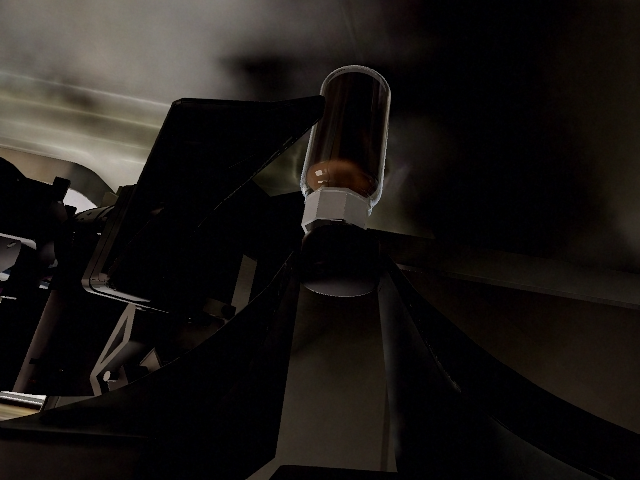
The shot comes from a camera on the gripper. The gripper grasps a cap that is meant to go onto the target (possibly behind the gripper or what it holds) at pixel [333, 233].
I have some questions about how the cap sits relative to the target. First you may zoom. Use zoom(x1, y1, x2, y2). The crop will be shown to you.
zoom(270, 190, 420, 340)
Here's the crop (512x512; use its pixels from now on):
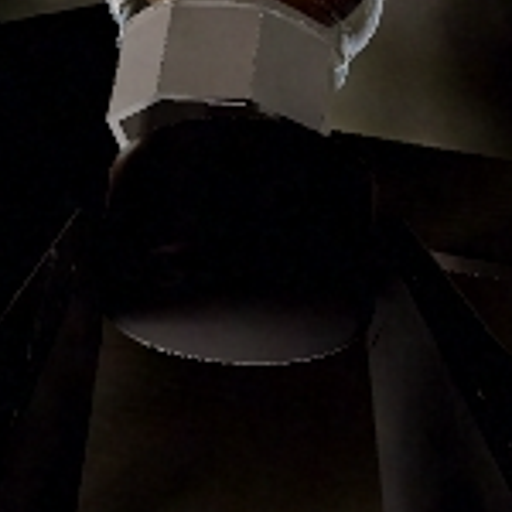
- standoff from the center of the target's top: 5 mm
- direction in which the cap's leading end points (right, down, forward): [0.10, -0.86, 0.51]
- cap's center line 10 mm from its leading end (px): (237, 253)
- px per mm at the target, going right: 7.2
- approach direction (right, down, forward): [0.16, -0.91, 0.38]
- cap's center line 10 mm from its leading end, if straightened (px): (231, 256)
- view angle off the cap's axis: 60.2°

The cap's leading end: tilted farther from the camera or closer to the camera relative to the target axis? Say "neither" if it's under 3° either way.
farther

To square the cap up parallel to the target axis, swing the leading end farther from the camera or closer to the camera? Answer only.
closer
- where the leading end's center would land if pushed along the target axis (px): (246, 159)

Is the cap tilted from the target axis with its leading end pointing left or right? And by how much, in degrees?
3.4° left

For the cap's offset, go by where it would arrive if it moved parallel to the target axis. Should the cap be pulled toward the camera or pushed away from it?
pulled

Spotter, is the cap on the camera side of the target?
No
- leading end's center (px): (241, 188)
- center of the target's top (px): (218, 147)
